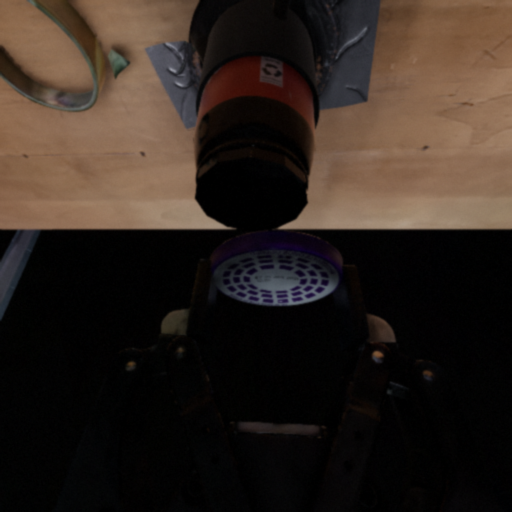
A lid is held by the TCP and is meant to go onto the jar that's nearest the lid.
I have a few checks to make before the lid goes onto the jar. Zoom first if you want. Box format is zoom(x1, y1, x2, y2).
zoom(140, 100, 410, 370)
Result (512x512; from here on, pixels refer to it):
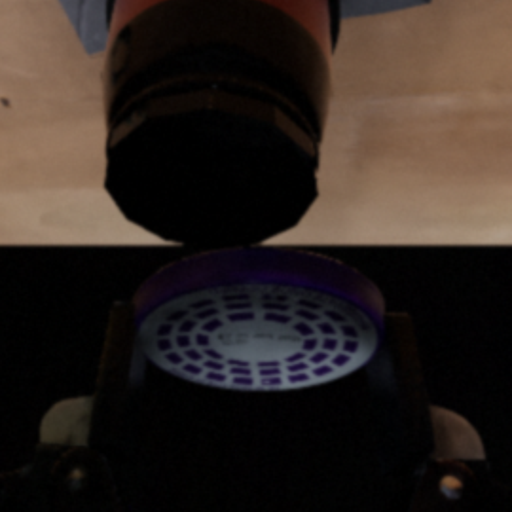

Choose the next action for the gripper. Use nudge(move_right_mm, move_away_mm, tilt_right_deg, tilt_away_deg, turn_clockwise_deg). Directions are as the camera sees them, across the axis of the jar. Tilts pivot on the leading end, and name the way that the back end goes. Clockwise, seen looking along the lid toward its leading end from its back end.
nudge(-13.8, -11.7, 0, 3, 0)
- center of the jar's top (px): (210, 191)
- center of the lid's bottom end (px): (256, 319)
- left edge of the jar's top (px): (104, 188)
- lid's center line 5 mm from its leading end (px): (256, 335)
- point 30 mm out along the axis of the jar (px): (205, 284)
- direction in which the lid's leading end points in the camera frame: [0.04, -0.86, 0.51]
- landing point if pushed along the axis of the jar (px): (257, 217)
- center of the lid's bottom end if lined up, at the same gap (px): (204, 297)
